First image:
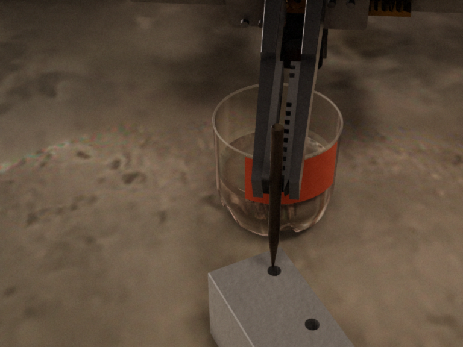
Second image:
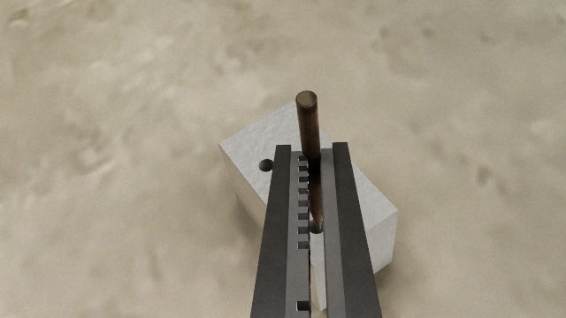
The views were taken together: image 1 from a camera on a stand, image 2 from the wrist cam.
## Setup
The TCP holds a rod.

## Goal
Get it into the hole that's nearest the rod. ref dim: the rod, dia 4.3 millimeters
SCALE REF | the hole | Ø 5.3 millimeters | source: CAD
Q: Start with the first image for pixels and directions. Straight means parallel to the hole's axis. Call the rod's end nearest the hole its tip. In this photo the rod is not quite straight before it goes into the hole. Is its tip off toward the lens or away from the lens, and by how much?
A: Toward the lens, 4°
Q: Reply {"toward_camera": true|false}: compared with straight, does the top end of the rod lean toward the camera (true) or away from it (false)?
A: {"toward_camera": false}
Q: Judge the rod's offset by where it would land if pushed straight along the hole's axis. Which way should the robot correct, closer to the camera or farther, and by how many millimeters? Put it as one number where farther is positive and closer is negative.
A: -2 mm
